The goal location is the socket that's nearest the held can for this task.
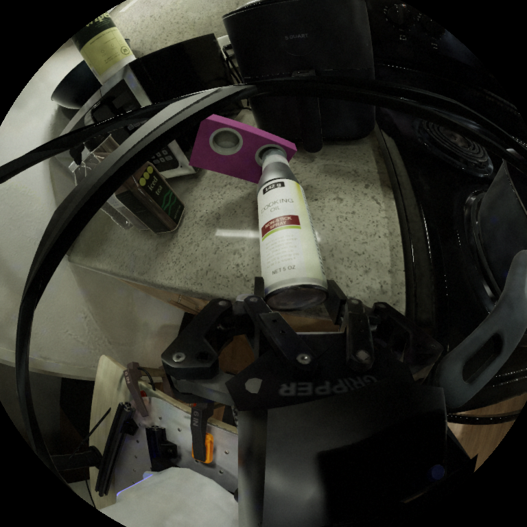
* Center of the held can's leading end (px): (273, 158)
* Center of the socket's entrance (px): (271, 157)
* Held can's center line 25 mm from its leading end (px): (275, 166)
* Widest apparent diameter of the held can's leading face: 23 px
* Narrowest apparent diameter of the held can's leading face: 19 px
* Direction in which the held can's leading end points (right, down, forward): [-0.05, -0.86, 0.51]

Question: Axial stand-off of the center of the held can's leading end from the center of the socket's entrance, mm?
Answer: Hard to tell from this far: probably 0 to 11 mm. A closer look would settle it.
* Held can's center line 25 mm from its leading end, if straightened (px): (275, 168)
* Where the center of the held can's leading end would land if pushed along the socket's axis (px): (273, 157)

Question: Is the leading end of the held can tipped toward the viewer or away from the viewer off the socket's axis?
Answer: Away

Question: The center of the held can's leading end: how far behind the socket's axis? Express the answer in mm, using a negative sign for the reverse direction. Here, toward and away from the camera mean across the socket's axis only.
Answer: 2
